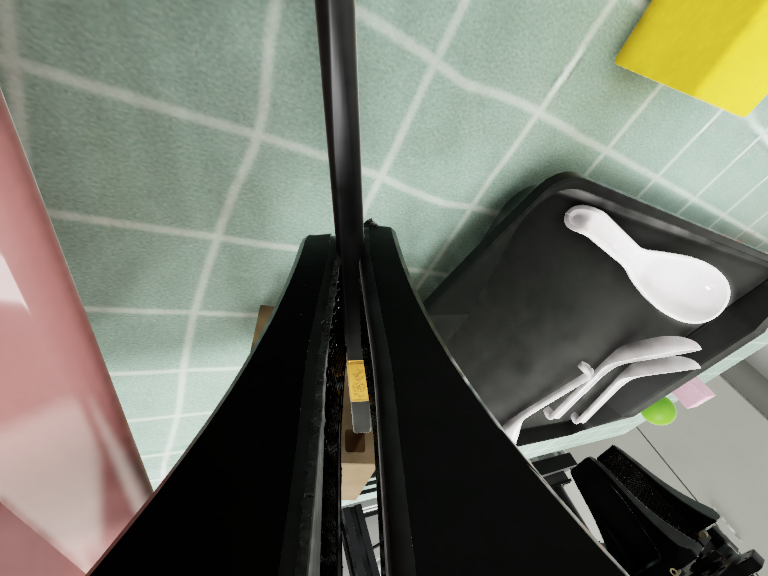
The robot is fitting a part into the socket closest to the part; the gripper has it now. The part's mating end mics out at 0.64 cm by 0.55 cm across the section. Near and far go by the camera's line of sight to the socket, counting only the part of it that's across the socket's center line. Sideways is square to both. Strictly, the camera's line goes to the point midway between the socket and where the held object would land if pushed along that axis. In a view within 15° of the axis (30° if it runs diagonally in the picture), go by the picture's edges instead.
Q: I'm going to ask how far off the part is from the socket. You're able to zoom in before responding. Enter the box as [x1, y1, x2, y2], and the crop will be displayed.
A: [320, 370, 420, 470]
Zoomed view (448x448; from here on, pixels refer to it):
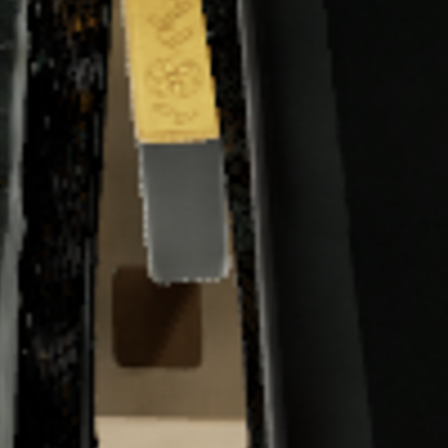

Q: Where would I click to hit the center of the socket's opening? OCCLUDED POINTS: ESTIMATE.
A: (157, 316)

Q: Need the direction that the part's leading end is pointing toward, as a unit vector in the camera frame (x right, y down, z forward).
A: [-0.01, 0.76, 0.65]

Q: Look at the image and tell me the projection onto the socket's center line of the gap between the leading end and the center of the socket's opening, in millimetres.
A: 9.9

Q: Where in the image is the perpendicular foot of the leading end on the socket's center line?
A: (188, 253)

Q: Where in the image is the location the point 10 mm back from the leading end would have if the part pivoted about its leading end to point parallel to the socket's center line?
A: (223, 171)

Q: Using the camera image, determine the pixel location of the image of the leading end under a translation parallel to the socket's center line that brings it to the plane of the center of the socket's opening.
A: (157, 307)

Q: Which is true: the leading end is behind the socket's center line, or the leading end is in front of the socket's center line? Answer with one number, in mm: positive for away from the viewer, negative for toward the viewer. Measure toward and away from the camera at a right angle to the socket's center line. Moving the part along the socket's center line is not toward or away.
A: 0.7

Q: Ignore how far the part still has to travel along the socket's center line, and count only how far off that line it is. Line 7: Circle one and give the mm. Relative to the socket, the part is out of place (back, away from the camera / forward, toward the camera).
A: Back, away from the camera, 0.7 mm

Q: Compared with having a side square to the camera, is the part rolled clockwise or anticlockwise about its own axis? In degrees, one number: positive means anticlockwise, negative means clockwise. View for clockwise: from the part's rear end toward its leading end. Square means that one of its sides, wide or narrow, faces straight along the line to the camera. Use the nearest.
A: -1
